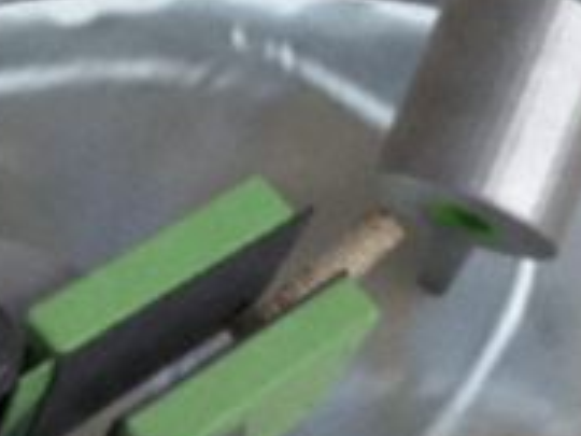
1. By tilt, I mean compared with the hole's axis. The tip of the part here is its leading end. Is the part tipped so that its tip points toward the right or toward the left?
Its tip points toward the right.
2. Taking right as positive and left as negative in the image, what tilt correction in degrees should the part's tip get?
-25°
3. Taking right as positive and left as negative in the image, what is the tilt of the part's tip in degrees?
25°
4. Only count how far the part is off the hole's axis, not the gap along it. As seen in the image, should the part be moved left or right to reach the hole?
Right
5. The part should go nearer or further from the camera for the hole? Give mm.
Nearer, 4 mm.
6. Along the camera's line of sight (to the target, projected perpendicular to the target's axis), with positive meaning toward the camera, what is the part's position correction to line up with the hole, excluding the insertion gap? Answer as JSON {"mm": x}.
{"mm": 4}
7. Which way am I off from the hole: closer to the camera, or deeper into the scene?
Deeper into the scene.
